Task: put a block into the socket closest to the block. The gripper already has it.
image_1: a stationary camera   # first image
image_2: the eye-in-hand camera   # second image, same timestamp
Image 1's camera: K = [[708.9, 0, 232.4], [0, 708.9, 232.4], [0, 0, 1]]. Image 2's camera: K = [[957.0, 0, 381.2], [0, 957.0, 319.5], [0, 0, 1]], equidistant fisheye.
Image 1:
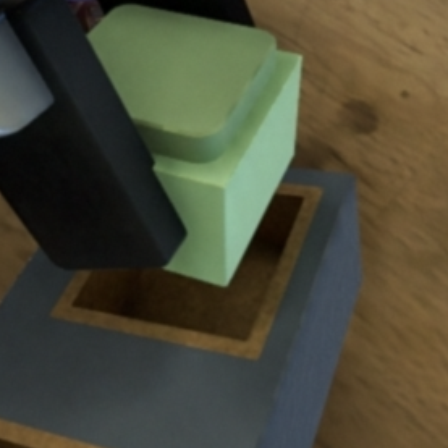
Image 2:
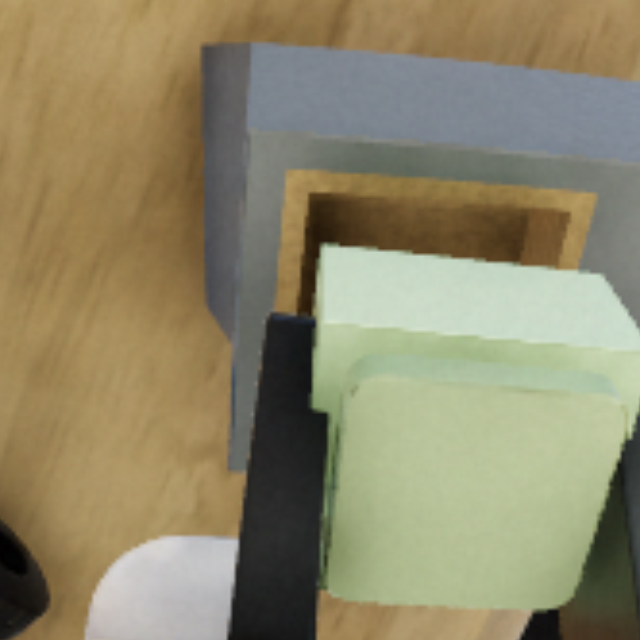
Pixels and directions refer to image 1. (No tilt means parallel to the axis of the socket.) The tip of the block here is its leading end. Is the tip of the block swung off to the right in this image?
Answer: No.
